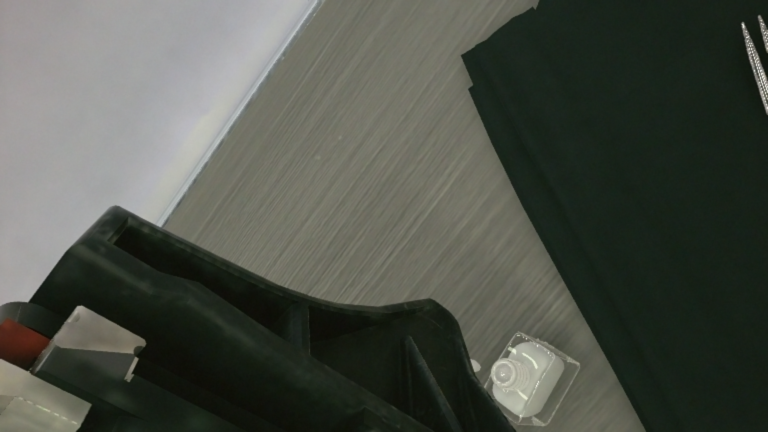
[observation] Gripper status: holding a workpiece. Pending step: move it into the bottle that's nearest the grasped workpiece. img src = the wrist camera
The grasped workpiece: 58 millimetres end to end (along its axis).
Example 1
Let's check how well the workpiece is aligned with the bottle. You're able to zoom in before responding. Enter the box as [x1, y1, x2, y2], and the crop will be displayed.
[450, 330, 550, 430]
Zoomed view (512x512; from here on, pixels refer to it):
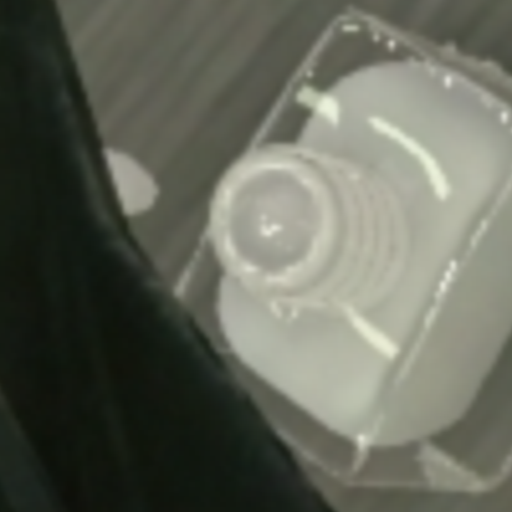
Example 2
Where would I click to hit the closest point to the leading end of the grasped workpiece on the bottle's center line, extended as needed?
[118, 182]
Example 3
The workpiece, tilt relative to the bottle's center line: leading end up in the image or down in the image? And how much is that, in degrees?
Unclear from this view: somewhere between 20° up and 17° down. A closer look or another angle would help.
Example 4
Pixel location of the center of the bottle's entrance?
[269, 220]
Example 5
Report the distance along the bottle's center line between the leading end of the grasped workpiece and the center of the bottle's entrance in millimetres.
23.7 mm
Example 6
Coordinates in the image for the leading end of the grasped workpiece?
[144, 193]
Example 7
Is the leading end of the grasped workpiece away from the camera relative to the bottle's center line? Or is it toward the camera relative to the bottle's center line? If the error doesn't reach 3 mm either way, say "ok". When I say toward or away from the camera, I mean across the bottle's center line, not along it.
ok
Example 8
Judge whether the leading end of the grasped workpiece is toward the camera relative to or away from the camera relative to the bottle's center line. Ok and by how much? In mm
2.1 mm toward
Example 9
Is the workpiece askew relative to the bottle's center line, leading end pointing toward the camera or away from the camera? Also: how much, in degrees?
Unclear from this view: somewhere between 40° toward and 1° away. A closer look or another angle would help.
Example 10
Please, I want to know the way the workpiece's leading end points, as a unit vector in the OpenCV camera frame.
[0.69, 0.33, 0.65]
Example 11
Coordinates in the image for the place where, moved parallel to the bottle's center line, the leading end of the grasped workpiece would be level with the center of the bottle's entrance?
[294, 230]
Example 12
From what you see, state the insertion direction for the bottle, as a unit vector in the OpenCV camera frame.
[0.59, 0.31, 0.74]
